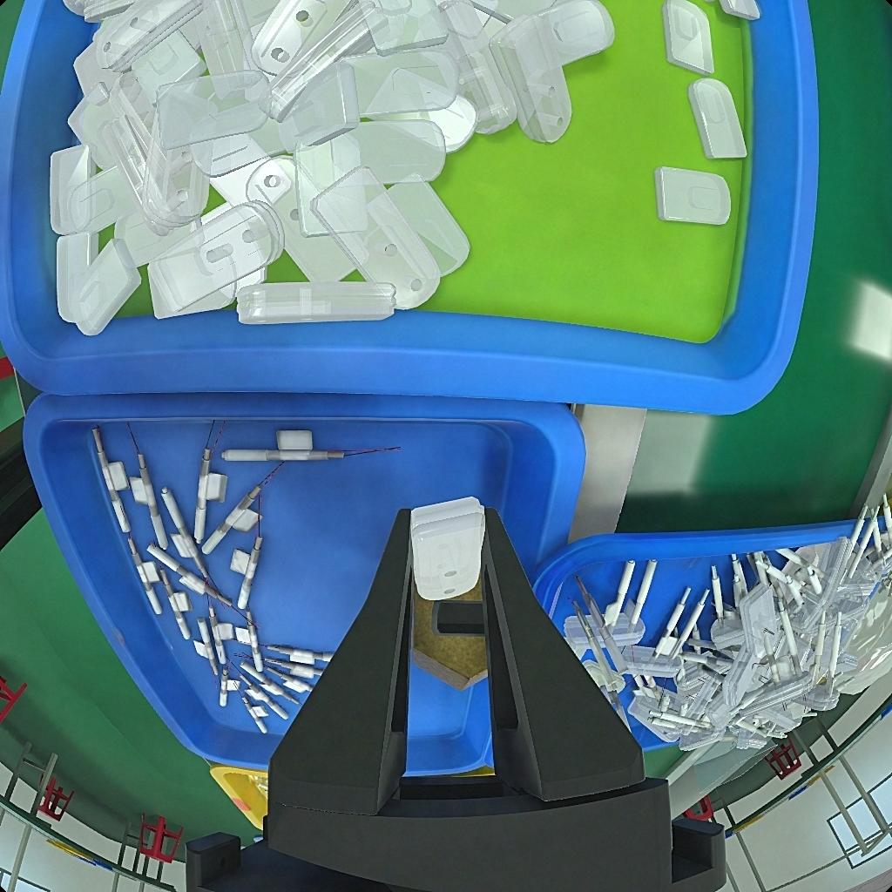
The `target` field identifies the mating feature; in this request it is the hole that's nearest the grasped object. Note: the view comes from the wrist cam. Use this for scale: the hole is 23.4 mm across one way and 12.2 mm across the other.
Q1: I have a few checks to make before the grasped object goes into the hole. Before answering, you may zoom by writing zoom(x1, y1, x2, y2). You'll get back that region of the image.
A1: zoom(340, 440, 560, 660)
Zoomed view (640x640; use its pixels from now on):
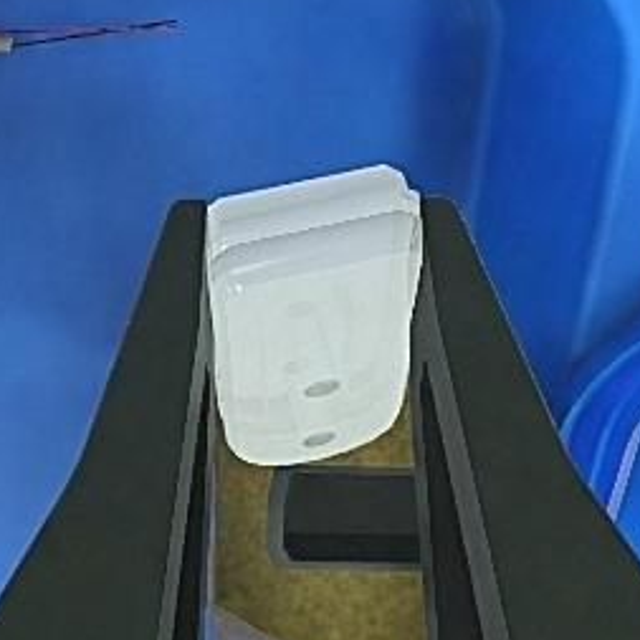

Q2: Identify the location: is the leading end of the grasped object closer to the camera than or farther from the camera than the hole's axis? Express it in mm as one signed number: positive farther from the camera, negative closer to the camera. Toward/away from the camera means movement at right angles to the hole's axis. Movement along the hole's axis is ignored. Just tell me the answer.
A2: 6.6

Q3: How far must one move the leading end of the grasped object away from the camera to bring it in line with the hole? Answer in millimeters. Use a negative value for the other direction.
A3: -6.6

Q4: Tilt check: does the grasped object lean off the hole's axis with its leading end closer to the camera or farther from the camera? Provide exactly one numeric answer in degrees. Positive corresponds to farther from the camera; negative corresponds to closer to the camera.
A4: 0

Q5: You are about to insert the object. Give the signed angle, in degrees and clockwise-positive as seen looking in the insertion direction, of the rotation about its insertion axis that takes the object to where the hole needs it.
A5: +15°

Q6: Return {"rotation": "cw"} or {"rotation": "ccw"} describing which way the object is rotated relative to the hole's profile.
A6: {"rotation": "ccw"}

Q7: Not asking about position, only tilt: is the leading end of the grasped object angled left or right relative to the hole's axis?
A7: right

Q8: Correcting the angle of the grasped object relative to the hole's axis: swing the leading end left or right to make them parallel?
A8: left

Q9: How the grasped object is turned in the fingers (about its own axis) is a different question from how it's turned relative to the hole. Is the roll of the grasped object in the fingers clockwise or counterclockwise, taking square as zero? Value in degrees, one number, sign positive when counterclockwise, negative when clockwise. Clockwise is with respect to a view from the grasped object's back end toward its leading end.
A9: 13

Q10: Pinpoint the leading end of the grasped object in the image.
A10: [307, 426]

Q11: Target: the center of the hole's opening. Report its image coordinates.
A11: [375, 518]

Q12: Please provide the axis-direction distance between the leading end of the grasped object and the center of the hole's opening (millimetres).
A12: 8.3

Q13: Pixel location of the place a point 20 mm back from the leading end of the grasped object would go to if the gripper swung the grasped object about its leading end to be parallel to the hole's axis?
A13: [320, 360]

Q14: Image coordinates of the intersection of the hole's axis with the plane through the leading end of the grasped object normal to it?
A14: [383, 497]

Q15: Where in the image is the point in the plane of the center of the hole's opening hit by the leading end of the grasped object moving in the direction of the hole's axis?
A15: [303, 449]

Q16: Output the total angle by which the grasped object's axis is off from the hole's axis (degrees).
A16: 4
